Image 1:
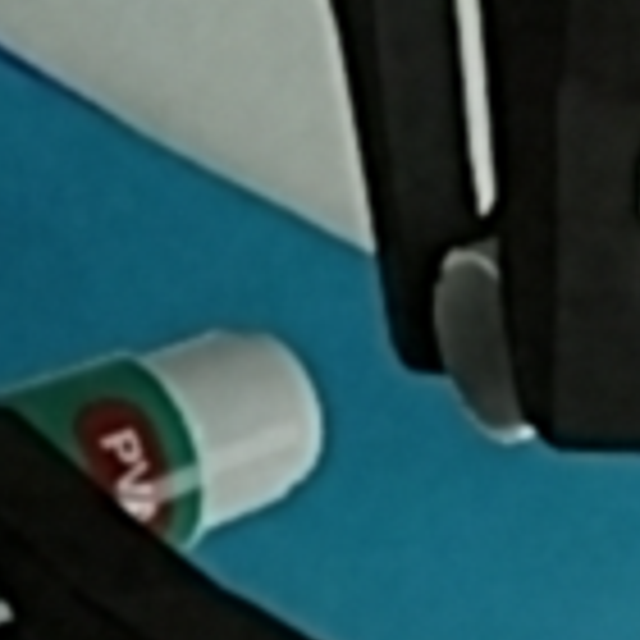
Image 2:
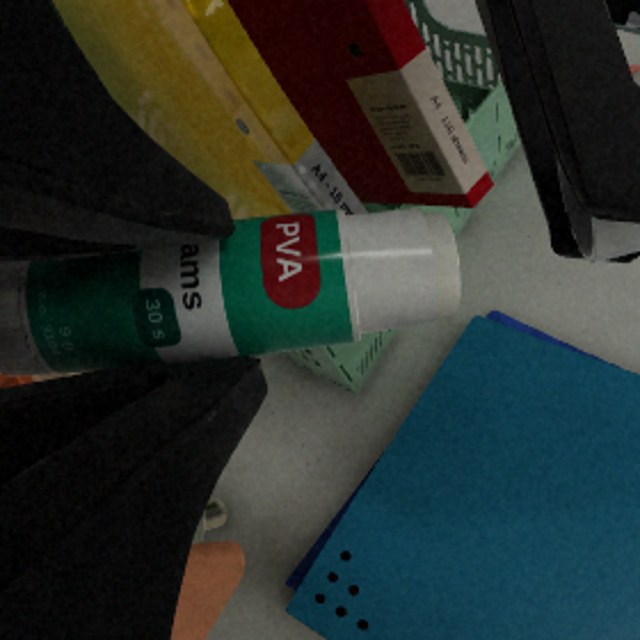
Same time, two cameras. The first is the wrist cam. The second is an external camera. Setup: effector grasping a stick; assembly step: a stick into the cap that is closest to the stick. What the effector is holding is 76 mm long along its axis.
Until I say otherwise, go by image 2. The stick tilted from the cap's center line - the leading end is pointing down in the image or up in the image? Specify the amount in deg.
Down, 6°
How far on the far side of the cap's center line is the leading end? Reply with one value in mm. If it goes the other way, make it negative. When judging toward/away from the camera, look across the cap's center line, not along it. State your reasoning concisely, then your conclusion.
Image 2: leading end at (448, 262), cap at (574, 197)
Image 1: leading end at (271, 405), cap at (482, 345)
Let g be the gap along the axis, d the offset away from image 2's camera, and s the offset downward in image 2
s ≈ 5.0 mm
In image 2 it looks 20.8 mm out along the axis: 0.98 g + 0.19 d - 0.01 s = 20.8
In image 1 it looks 0.3 mm across the axis (down is positive): -0.62 d + 0.79 s = 0.3
Solving: g = 20.1 mm, d = 5.9 mm
Final answer: 5.9
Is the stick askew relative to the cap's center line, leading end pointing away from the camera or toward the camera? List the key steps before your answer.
If it were straight, the stick would be seen about 93° from end-on
It's seen about 78° from end-on
Its back end leans 93 - 78 = 15° toward the camera, so its leading end points away from the camera
Final answer: Away
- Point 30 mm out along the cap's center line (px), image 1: (201, 421)
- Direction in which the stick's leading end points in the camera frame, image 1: [0.83, -0.23, 0.51]
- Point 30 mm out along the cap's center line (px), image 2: (372, 245)
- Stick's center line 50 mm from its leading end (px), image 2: (130, 299)
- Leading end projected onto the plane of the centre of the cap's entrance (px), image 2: (575, 232)
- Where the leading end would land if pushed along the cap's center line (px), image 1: (450, 357)
